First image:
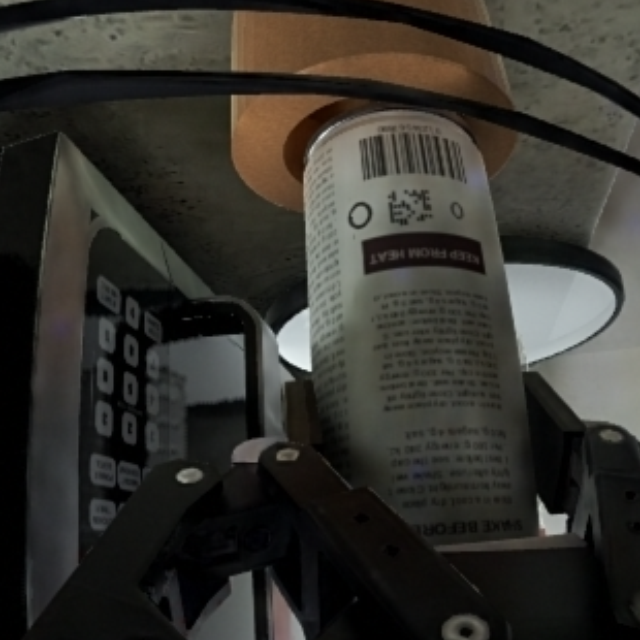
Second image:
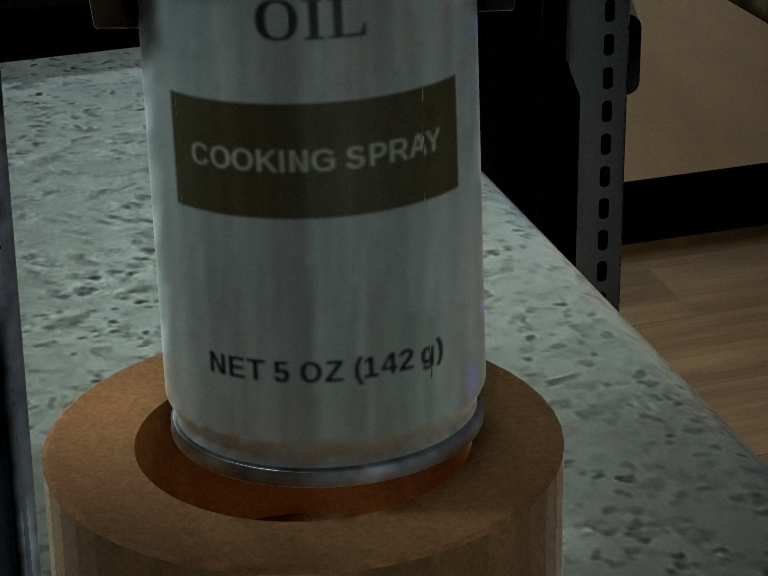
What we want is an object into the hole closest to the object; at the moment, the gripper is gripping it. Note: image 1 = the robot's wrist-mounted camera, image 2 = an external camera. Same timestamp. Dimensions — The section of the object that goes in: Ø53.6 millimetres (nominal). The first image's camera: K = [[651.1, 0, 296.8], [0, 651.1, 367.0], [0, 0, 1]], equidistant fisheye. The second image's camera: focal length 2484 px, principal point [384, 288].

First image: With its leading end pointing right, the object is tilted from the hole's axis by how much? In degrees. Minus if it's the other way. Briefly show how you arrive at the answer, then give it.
Leading end at [391, 157]
50 mm back along its center line: [409, 307]
If it were straight, that would be at [410, 311]
The difference has a component of 0.8 px left
At about 3.71 px/mm, that's 0.8 / 3.71 = 0.2 mm
Its tail end leans asin(0.2 / 50) = 0° that way
Answer: 0
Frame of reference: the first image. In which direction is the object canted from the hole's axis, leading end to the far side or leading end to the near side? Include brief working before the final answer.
Leading end at [391, 157]
50 mm back along its center line: [409, 307]
If it were straight, that would be at [410, 311]
The difference has a component of 4.1 px to the near side
At about 1.3 px/mm, that's 4.1 / 1.3 = 3.2 mm
Its tail end leans asin(3.2 / 50) = 4° that way, so its leading end points to the far side
Answer: Far side
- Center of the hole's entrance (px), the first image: [376, 152]
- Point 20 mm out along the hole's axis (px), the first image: [383, 208]
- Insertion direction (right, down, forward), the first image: [-0.04, -0.96, 0.27]
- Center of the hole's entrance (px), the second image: [303, 437]
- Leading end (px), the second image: [327, 422]
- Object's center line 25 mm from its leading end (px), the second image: [320, 283]
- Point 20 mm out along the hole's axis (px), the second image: [299, 330]
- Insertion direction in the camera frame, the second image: [0.02, 0.91, 0.41]
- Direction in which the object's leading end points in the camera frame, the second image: [0.04, 0.93, 0.36]
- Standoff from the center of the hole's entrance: 2.4 mm
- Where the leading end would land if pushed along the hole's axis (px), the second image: [328, 434]
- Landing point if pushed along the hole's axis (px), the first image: [390, 150]
